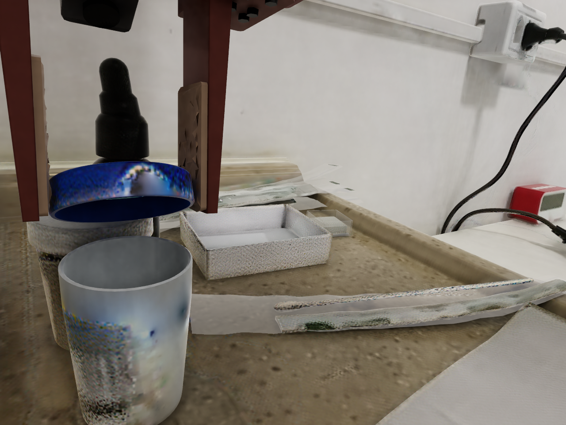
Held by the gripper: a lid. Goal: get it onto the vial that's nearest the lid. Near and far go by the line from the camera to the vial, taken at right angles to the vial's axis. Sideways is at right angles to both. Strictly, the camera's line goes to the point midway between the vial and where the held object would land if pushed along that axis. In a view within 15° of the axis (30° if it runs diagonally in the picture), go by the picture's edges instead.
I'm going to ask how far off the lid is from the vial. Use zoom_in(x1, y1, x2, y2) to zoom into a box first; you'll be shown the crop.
zoom_in(30, 150, 280, 400)
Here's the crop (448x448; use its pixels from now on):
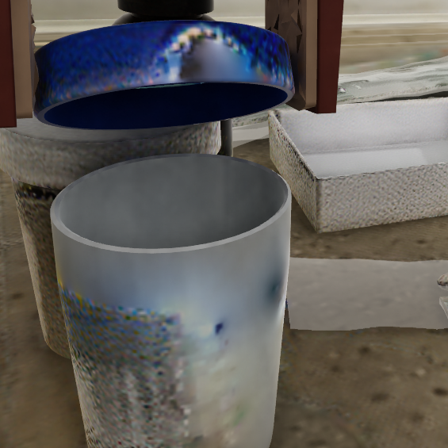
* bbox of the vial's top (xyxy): [50, 152, 291, 251]
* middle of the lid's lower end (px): [173, 108]
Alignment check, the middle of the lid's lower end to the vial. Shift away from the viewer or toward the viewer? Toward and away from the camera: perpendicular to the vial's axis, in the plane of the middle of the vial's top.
toward
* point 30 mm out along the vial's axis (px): [171, 13]
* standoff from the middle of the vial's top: 12.4 mm
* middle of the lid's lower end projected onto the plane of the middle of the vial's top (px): [176, 175]
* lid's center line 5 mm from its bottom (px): [170, 79]
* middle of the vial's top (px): [177, 194]
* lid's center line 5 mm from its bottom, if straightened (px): [172, 79]
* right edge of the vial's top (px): [291, 186]
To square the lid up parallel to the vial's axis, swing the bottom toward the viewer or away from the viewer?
away
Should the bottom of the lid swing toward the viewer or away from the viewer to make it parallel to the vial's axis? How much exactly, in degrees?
29 degrees away
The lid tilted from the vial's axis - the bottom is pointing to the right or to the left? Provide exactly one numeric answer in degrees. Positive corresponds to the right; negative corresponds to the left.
4
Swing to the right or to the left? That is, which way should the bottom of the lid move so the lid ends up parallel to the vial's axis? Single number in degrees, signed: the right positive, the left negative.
-4
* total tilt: 29 degrees
